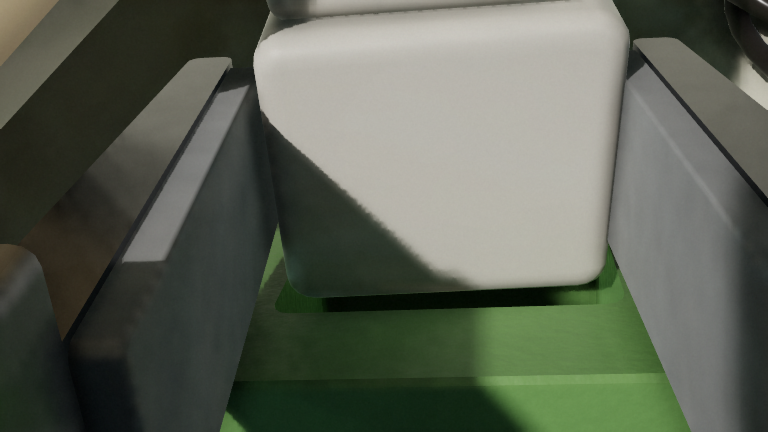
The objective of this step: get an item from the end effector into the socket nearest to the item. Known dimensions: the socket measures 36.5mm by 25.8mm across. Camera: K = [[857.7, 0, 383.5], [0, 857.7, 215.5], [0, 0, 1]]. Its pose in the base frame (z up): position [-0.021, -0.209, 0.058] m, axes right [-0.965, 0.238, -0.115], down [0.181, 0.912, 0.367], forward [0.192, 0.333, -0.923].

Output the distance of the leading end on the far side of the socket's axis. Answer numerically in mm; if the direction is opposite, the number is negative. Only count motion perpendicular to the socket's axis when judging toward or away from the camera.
0
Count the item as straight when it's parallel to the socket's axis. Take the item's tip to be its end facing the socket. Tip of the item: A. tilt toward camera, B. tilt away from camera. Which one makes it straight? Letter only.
A
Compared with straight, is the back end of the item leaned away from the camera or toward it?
Toward the camera
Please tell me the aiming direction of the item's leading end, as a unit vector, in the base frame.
[0.18, 0.96, -0.22]
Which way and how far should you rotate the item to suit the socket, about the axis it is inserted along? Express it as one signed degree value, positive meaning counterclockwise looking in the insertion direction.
-4°
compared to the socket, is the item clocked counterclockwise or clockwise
counterclockwise
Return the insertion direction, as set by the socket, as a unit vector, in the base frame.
[0.15, 0.99, 0.00]
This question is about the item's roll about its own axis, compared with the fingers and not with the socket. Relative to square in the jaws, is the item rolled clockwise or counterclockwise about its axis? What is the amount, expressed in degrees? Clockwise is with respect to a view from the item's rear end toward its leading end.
Clockwise, 1°
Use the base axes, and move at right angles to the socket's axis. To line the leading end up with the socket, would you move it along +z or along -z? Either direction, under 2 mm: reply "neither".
neither
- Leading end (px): (443, 235)
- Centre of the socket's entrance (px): (449, 256)
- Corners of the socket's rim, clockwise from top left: (315, 221), (597, 209), (628, 303), (270, 314)
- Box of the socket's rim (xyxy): [270, 209, 628, 314]
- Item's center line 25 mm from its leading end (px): (432, 29)
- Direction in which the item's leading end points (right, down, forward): [0.08, 0.83, 0.56]
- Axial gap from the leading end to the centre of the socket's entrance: 2 mm
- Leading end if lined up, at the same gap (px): (447, 237)
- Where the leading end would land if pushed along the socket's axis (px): (444, 255)
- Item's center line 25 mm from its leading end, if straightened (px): (427, 15)
